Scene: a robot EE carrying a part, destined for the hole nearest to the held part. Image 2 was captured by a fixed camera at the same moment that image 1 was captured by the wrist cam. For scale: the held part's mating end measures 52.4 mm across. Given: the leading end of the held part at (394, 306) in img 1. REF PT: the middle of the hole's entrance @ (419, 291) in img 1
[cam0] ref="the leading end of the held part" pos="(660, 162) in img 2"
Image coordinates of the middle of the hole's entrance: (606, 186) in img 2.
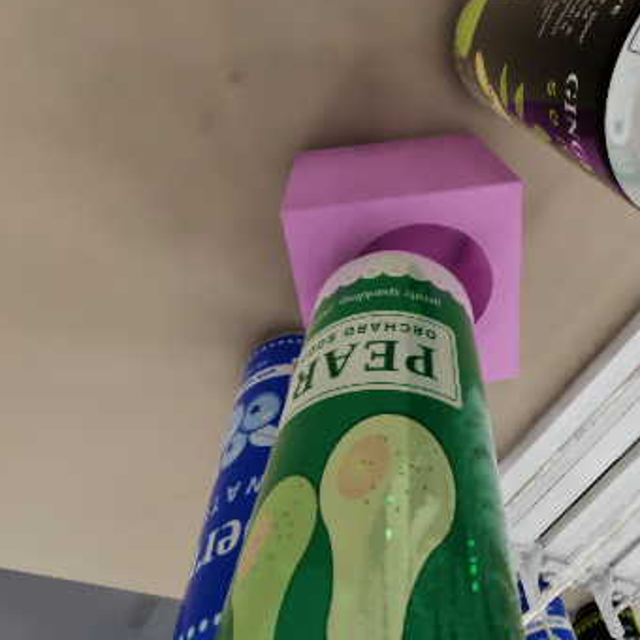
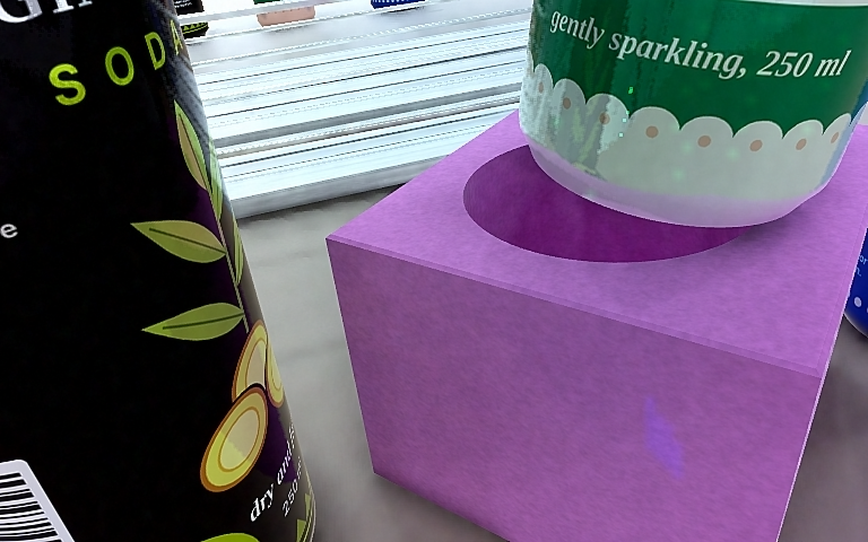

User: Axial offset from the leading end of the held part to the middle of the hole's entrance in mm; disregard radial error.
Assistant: 7 mm
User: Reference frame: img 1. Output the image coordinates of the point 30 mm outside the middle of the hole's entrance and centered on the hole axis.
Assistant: (435, 349)
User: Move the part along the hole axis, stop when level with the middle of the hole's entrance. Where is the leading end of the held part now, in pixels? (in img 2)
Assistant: (657, 196)
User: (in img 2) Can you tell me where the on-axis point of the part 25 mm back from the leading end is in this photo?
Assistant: (700, 16)
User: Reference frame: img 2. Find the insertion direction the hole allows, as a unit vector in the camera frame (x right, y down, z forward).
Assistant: [0.09, 0.84, 0.53]
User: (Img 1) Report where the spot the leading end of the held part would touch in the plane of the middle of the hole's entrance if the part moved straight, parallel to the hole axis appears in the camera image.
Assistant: (392, 295)
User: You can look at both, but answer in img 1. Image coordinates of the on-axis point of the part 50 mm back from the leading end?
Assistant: (386, 440)
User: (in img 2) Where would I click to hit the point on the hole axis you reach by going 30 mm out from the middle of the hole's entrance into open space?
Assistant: (614, 23)
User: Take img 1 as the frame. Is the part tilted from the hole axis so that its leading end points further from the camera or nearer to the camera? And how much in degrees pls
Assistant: nearer, 2°
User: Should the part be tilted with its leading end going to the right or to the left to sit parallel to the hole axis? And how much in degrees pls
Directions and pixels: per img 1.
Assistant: left, 9°
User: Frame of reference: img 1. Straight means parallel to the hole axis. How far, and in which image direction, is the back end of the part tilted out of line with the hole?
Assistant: 9° to the left
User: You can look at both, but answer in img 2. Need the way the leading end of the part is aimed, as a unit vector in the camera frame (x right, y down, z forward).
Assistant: [-0.06, 0.82, 0.57]
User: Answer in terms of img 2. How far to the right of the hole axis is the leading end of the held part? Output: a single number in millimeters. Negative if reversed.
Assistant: 9
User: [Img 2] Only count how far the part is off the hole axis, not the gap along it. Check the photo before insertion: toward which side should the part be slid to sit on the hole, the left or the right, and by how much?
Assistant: The left, 9 mm
